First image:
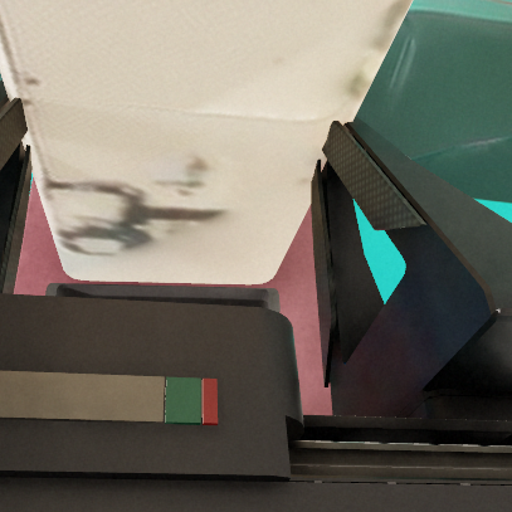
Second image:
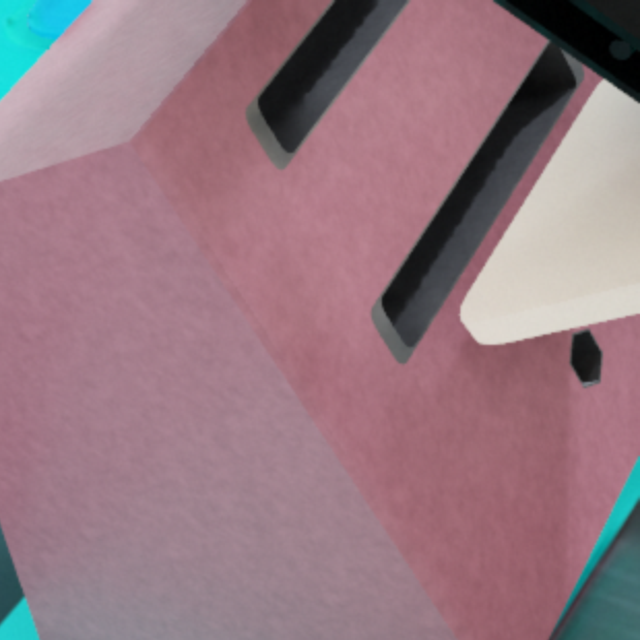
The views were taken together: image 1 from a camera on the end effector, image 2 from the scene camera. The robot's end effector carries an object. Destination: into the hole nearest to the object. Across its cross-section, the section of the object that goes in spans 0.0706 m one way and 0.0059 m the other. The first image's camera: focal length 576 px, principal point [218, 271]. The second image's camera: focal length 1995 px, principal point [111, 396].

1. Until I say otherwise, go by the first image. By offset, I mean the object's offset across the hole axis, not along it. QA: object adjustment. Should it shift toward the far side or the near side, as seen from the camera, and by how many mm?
Near side, 4.4 mm
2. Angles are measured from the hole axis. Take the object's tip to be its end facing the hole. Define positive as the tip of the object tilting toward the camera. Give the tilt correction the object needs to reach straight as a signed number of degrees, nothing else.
4
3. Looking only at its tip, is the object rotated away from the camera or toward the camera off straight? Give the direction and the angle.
Away from the camera, 4°
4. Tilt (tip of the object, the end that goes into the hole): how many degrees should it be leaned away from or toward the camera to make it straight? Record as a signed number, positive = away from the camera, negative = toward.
-4°
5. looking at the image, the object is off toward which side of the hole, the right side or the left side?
the right side
